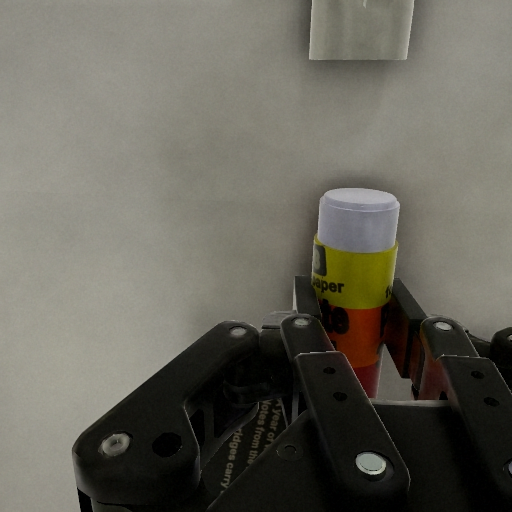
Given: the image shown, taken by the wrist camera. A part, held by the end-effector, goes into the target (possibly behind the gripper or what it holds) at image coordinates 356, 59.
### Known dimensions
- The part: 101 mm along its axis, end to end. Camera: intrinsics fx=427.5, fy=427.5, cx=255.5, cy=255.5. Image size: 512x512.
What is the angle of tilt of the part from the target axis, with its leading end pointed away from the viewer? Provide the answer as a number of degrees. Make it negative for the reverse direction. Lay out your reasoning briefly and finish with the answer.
Leading end at (359, 195)
50 mm back along its center line: (347, 322)
If it were straight, that would be at (346, 318)
The difference has a component of 4.8 px toward the viewer
At about 1.42 px/mm, that's 4.8 / 1.42 = 3.4 mm
Its tail end leans asin(3.4 / 50) = 4° that way, so its leading end points away from the viewer
=> +4

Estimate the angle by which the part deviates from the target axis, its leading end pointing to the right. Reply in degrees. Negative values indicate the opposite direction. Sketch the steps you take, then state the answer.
Leading end at (359, 195)
50 mm back along its center line: (347, 322)
If it were straight, that would be at (346, 318)
The difference has a component of 0.6 px to the right
At about 2.64 px/mm, that's 0.6 / 2.64 = 0.2 mm
Its tail end leans asin(0.2 / 50) = 0° that way
=> 0
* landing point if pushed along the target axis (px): (374, 59)
